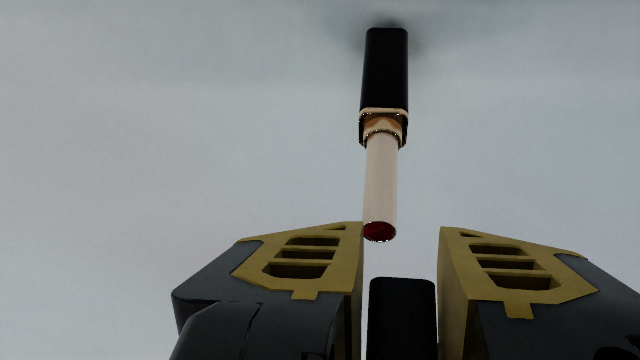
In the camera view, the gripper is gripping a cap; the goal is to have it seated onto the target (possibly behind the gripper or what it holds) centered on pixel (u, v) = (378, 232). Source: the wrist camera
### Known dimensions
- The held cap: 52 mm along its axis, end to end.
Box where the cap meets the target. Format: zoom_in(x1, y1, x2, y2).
zoom_in(290, 120, 520, 350)
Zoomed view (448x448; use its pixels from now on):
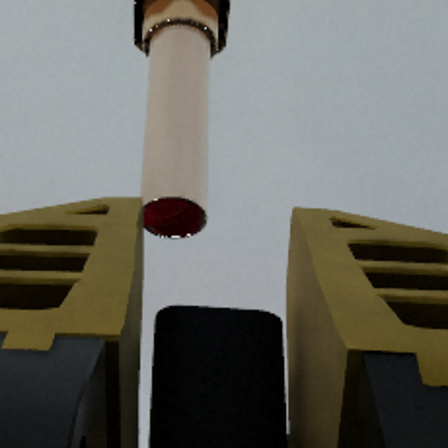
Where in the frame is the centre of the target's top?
[173, 218]
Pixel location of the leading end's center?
[215, 341]
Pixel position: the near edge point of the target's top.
[173, 196]
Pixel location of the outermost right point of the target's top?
[208, 219]
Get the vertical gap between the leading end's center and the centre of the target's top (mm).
19.9 mm
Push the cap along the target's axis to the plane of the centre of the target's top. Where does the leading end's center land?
[216, 210]
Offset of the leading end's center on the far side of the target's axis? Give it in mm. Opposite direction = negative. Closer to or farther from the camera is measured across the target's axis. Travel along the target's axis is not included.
-2.2
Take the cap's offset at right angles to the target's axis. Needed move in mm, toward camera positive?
-2.2 mm
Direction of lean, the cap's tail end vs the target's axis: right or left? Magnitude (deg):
0°
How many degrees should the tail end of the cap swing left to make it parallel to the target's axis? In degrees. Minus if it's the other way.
0
